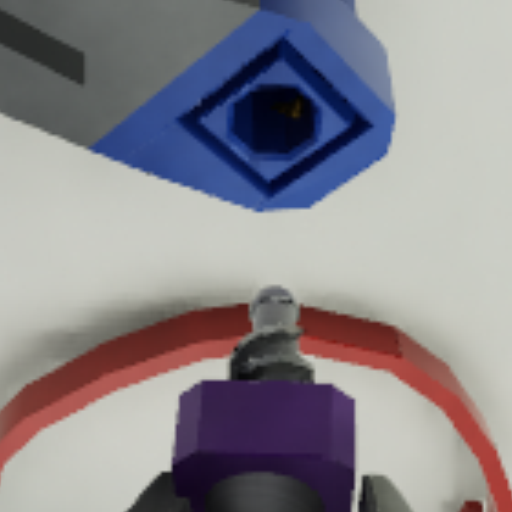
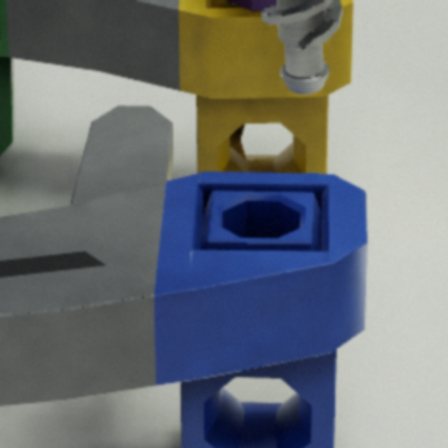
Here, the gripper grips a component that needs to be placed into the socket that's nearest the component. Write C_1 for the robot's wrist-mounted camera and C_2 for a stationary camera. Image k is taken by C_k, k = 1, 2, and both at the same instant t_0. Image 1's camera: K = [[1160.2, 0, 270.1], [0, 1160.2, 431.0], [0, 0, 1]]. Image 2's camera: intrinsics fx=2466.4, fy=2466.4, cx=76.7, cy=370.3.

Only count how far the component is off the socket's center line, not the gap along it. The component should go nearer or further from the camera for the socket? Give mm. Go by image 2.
Further, 7 mm.

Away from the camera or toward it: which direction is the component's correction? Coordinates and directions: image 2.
Away from the camera.

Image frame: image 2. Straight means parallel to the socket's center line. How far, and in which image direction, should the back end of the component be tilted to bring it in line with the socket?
3° to the right

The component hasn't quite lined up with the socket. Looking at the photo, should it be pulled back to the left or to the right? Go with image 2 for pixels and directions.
It should be pulled back to the left.

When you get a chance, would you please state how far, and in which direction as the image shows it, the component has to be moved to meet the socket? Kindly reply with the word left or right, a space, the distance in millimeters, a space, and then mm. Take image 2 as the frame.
left 6 mm
